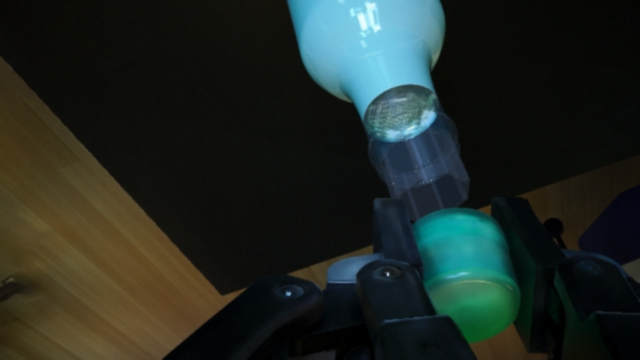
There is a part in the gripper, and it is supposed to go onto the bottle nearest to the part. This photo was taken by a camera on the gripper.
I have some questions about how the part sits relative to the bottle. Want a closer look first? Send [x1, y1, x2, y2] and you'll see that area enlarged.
[340, 90, 610, 360]
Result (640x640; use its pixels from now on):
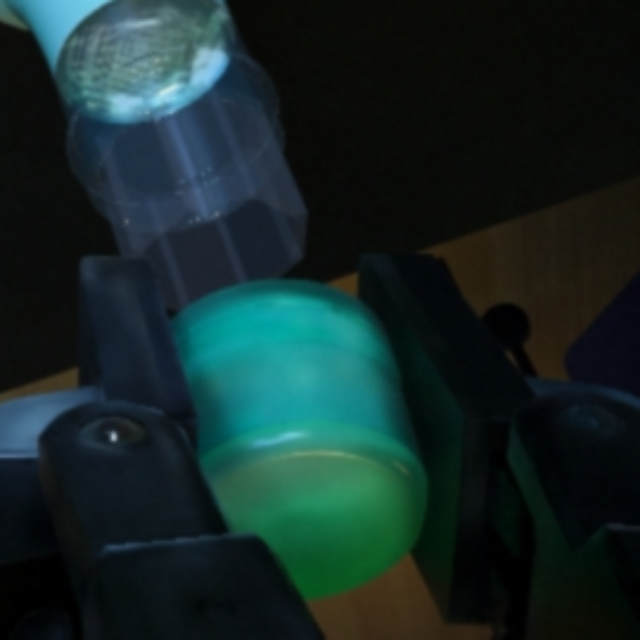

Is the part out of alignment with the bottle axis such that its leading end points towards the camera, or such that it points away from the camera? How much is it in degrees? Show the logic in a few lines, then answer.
If it were straight, the part would be seen about 58° from end-on
It's seen about 46° from end-on
Its back end leans 58 - 46 = 12° towards the camera, so its leading end points away from the camera
Answer: 12° away

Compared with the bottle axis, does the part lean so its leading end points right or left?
Right
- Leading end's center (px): (264, 370)
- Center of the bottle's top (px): (219, 253)
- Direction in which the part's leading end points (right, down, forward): [-0.01, -0.63, 0.77]
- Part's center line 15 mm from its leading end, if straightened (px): (312, 495)
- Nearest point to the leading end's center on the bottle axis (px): (263, 370)
